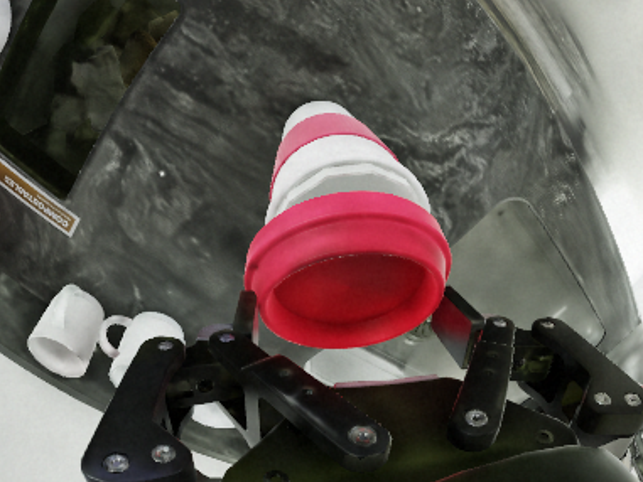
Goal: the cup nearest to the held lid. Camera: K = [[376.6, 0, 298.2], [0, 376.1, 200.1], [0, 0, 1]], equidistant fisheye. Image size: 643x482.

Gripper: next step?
Tilt the held lid's back end 4.8 degrees right and 13.3 degrees towards the camera, pivoting on its leading end. Move the held lid 6 mm right and 5 mm away from the camera. Then push it straight on.

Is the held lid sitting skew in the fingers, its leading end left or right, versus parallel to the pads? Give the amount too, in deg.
0.1 degrees left
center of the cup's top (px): (353, 244)
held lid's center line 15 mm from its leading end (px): (351, 293)
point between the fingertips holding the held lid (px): (346, 298)
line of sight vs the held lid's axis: 52.9 degrees
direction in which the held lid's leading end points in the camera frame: [-0.03, -0.67, 0.74]
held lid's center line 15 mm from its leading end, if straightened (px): (352, 288)
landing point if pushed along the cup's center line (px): (340, 239)
